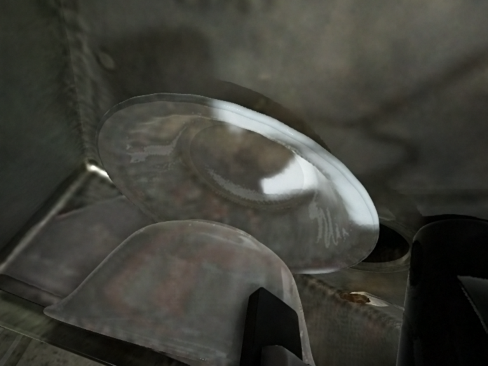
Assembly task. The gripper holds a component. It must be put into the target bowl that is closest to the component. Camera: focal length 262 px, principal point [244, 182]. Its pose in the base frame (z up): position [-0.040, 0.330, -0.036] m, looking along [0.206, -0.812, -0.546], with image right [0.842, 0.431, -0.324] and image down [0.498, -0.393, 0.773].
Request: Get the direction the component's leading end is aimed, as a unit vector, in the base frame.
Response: [-0.12, -0.01, -0.99]

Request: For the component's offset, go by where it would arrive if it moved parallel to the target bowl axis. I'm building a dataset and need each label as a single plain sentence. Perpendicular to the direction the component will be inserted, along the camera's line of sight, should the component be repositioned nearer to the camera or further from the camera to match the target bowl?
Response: It should be repositioned nearer to the camera.

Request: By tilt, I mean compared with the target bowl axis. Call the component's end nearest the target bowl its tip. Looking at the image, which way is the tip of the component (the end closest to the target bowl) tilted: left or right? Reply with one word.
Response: left

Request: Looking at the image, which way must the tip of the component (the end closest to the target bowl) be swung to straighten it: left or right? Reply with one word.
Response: right

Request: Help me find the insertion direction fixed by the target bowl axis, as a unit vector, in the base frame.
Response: [0.00, 0.00, -1.00]

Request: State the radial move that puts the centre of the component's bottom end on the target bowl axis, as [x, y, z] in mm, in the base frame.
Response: [-4.9, 10.6, 0.0]

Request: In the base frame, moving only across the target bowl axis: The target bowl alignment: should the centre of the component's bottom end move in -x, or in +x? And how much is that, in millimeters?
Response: -x, 5 mm
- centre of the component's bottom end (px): [219, 239]
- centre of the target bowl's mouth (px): [225, 215]
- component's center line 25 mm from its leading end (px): [208, 276]
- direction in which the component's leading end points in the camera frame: [0.22, -0.82, 0.53]
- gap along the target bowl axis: 13 mm
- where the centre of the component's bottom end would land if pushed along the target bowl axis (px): [226, 222]
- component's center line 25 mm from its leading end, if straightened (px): [204, 274]
